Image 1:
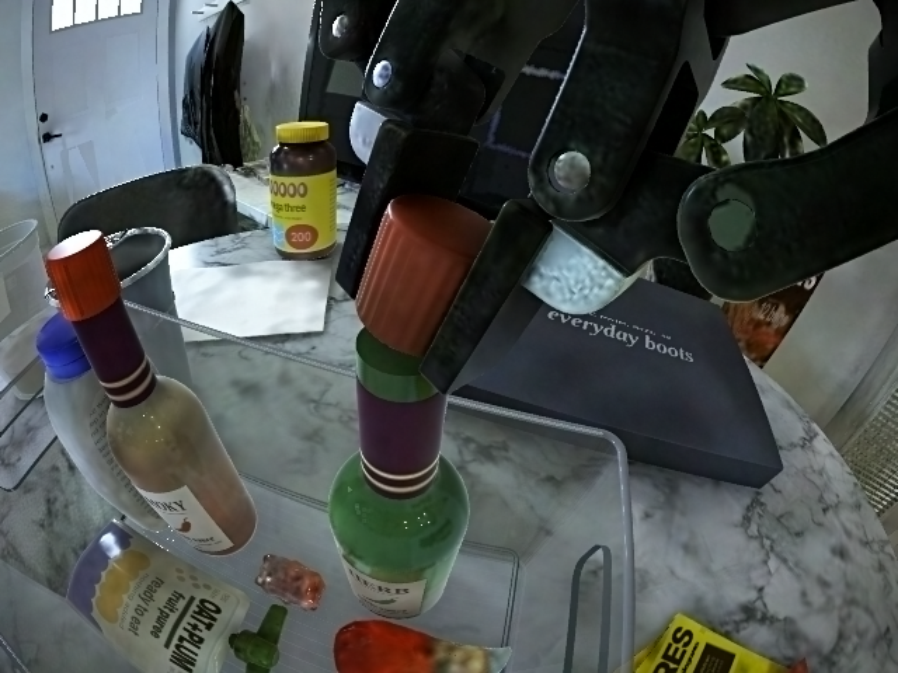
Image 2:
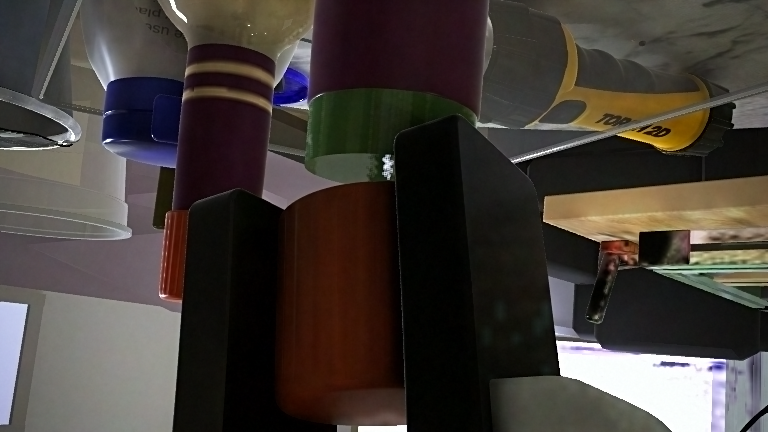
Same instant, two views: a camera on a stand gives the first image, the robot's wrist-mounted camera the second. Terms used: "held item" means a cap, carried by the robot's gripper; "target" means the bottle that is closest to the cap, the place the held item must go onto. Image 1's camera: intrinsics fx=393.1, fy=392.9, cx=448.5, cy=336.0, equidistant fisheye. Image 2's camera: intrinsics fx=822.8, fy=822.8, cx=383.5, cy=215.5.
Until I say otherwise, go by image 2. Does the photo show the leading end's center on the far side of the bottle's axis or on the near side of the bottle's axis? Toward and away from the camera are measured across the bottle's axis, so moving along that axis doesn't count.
Near side
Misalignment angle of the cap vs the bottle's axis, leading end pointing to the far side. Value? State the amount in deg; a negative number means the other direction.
15
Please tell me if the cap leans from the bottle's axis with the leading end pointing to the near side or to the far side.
Far side
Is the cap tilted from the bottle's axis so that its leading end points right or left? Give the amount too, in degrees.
Left, 6 degrees
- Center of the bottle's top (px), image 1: (404, 342)
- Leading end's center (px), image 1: (412, 315)
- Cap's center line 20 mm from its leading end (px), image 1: (450, 231)
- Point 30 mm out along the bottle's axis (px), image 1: (413, 205)
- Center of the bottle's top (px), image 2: (388, 174)
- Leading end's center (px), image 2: (379, 224)
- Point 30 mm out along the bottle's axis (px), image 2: (367, 426)
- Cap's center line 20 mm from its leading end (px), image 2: (383, 392)
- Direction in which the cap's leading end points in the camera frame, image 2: [-0.03, -0.91, 0.41]
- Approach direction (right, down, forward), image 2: [0.08, -0.98, 0.16]
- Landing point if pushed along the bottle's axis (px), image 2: (383, 171)
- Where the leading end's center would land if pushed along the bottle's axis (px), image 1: (410, 339)
